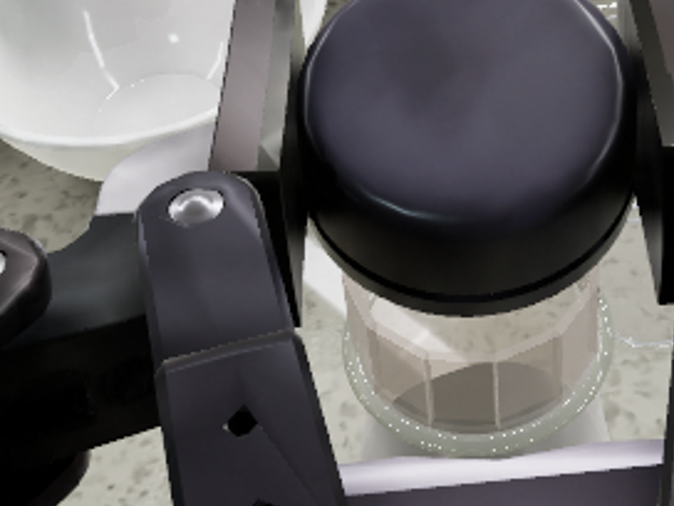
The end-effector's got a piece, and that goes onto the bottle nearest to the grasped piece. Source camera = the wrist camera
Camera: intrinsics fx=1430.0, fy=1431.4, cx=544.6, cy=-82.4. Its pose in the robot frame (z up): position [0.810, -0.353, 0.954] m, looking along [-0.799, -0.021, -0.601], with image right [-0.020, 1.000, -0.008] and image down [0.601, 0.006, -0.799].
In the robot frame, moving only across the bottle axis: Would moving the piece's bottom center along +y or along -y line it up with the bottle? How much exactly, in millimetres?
0.9 mm -y
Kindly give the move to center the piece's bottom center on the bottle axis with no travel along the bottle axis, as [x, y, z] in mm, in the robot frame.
[-6.1, -0.9, 0.0]
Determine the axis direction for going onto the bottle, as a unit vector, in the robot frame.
[0.00, 0.00, -1.00]
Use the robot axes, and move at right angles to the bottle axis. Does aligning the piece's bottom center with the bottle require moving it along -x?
Yes
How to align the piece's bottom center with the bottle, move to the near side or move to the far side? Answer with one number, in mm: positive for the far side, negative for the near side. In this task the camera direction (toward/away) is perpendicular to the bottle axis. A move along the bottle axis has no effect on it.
6.2
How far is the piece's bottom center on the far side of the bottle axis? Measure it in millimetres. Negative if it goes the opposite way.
-6.2
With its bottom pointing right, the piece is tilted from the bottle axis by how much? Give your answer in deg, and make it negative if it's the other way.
-1
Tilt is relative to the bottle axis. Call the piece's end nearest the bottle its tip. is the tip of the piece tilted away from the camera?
yes
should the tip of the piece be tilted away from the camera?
no
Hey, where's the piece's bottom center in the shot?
(469, 164)
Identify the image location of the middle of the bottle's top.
(472, 253)
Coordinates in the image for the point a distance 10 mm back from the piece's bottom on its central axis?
(468, 117)
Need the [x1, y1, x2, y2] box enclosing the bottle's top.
[342, 158, 601, 363]
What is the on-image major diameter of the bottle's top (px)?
259
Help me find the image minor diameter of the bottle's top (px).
204
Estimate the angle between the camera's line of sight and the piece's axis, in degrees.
33
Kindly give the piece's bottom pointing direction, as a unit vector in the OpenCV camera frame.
[-0.02, 0.68, 0.74]
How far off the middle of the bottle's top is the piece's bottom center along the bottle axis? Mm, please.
24.0 mm
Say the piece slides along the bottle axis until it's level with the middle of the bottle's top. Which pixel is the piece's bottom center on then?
(477, 290)
